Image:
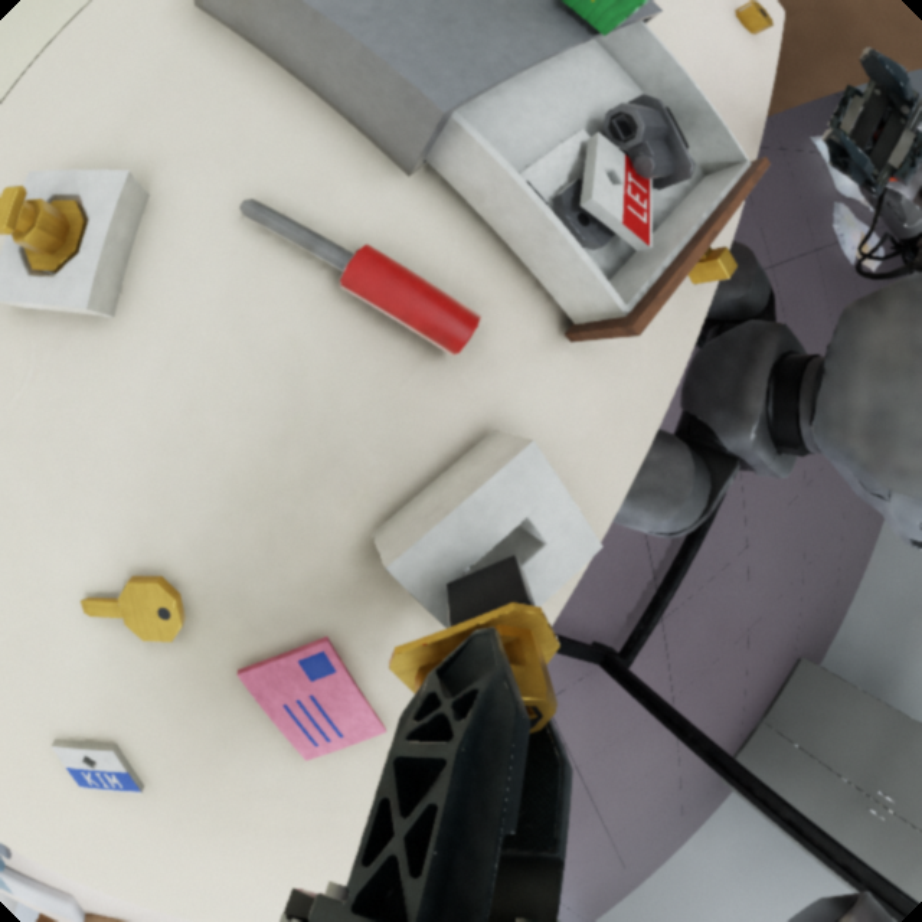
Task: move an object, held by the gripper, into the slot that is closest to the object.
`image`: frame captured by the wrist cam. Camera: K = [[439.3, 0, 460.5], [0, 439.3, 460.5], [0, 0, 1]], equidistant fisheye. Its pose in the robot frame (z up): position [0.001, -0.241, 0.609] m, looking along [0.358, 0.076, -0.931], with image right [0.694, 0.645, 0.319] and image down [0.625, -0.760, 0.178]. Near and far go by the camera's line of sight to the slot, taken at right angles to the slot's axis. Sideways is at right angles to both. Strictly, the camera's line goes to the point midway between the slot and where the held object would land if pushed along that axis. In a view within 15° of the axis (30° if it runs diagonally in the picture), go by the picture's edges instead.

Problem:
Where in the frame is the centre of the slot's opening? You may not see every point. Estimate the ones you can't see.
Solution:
(506, 558)
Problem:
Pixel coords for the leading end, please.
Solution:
(485, 577)
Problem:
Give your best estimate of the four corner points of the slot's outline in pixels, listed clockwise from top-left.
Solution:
(463, 574), (527, 517), (546, 543), (485, 598)
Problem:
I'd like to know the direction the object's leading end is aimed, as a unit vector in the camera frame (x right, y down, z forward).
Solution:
[-0.08, -0.42, 0.90]
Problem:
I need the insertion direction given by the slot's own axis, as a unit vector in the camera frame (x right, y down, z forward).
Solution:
[-0.32, -0.18, 0.93]
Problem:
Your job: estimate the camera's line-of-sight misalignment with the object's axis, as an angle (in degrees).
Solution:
41°
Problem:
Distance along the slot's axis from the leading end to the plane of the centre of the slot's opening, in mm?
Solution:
5 mm
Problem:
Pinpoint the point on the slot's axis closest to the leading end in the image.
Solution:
(512, 564)
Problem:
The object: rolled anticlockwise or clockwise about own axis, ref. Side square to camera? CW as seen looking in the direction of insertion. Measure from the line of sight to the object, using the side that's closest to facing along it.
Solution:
anticlockwise
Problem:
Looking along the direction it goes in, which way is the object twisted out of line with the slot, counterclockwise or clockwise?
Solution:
It's twisted 9° clockwise out of line.
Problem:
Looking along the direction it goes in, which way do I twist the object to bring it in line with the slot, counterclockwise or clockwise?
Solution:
Twist it 9° counterclockwise.
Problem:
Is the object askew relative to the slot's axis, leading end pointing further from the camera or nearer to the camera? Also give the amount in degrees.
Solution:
nearer, 2°
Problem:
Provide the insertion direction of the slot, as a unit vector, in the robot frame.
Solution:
[0.00, 0.00, -1.00]
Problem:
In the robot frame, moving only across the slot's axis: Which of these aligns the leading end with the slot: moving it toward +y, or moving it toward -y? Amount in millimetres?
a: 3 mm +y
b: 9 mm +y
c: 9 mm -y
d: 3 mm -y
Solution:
b
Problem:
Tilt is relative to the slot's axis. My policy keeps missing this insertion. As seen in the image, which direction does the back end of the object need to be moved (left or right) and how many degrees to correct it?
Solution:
Right, 19 degrees
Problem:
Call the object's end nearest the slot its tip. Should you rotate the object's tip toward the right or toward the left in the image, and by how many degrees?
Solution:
Toward the left, 19°
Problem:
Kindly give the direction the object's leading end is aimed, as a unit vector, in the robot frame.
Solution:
[0.01, 0.33, -0.94]
